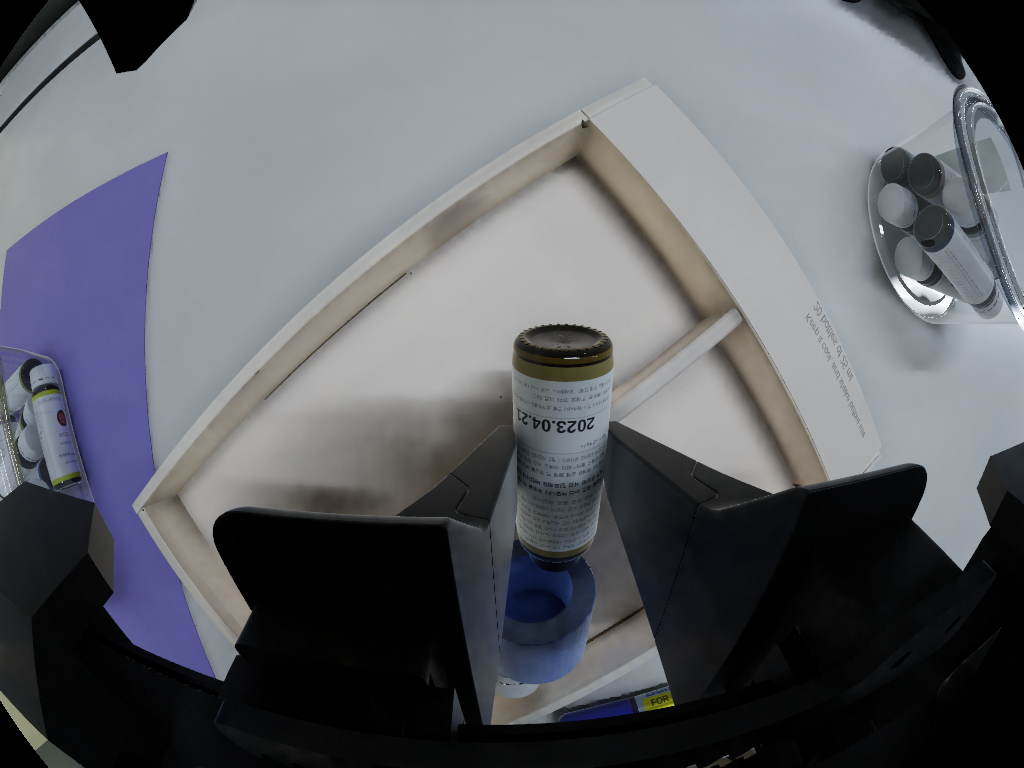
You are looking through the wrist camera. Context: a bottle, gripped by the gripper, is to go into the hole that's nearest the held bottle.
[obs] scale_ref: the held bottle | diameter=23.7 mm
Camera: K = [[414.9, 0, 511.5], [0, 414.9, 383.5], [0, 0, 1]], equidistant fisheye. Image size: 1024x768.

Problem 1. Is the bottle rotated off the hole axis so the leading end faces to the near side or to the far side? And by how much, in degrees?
9° to the near side

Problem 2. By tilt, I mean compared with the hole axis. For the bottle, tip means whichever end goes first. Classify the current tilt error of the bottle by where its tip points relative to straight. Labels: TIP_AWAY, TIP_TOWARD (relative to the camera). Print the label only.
TIP_TOWARD

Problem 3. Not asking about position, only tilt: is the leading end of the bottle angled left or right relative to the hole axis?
left

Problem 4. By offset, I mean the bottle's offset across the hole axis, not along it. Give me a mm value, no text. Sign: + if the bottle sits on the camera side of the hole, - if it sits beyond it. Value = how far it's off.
-10.5

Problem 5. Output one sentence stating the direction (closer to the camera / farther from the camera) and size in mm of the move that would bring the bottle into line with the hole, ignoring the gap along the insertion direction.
Move it 10.5 mm closer to the camera.

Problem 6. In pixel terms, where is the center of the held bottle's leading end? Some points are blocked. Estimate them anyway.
[555, 552]

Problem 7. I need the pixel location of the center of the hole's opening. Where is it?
[531, 587]

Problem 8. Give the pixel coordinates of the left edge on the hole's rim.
[491, 587]

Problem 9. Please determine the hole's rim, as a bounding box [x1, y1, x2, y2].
[491, 554, 572, 622]

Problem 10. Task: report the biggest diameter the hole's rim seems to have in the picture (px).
81

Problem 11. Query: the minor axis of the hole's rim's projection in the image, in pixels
68

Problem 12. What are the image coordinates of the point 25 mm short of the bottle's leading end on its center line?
[558, 492]

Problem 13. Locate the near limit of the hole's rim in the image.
[531, 623]

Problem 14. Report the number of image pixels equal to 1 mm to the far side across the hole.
2.8

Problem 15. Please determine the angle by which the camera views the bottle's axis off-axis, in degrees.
42

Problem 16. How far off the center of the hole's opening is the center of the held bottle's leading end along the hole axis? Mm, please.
3.3 mm

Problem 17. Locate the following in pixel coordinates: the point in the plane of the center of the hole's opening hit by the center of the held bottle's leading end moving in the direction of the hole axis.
[555, 558]

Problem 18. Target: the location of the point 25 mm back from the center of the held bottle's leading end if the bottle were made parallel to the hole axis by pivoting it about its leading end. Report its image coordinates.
[555, 502]
